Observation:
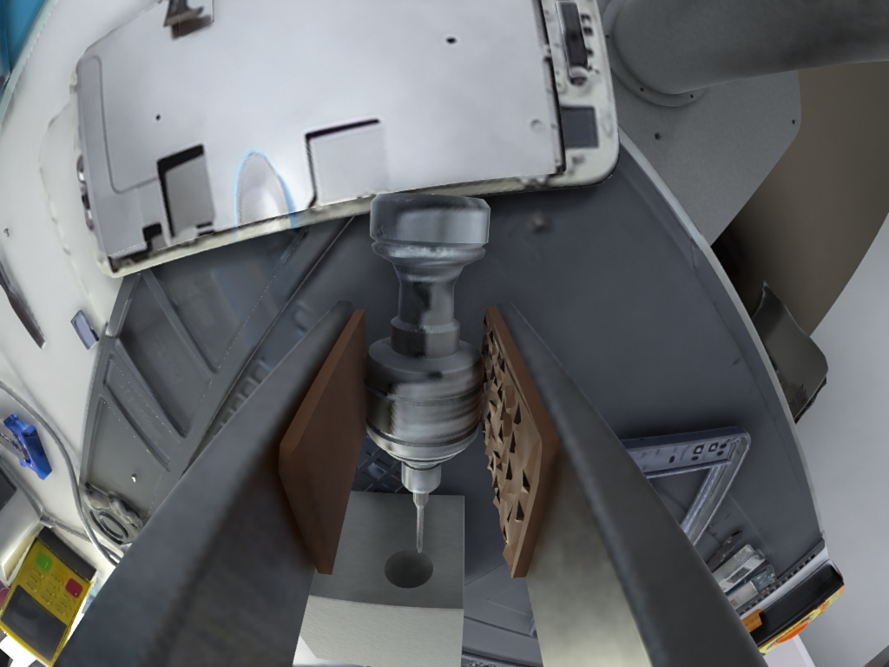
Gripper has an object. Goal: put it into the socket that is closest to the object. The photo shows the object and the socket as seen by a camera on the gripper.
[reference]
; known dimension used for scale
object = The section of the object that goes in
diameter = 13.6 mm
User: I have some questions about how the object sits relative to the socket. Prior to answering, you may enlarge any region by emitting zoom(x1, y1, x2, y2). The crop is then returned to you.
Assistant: zoom(310, 440, 510, 640)
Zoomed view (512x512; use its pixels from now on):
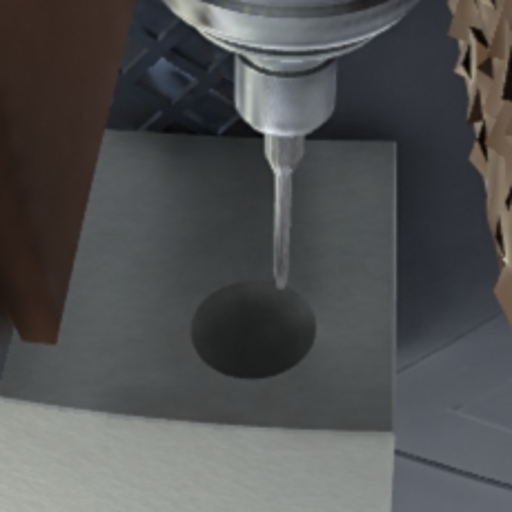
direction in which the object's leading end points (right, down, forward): [-0.05, 0.95, 0.30]
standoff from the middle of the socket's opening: 6.3 mm
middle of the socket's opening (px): [253, 328]
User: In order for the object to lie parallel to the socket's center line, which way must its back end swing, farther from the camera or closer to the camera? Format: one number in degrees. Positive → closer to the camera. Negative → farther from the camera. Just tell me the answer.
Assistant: 4.4
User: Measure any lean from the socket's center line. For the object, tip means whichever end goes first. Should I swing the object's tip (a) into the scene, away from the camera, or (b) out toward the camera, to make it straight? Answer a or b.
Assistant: a
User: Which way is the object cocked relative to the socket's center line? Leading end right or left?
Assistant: left
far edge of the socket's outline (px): [248, 280]
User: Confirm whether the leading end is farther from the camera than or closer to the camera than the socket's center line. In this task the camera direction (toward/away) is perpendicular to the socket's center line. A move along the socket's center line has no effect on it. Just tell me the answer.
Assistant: farther
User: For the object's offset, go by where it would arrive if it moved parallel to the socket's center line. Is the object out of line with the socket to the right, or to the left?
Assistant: right
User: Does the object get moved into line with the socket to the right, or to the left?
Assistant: left
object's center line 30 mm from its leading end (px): [286, 82]
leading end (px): [280, 287]
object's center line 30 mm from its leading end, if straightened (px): [263, 99]
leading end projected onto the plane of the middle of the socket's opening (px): [283, 317]
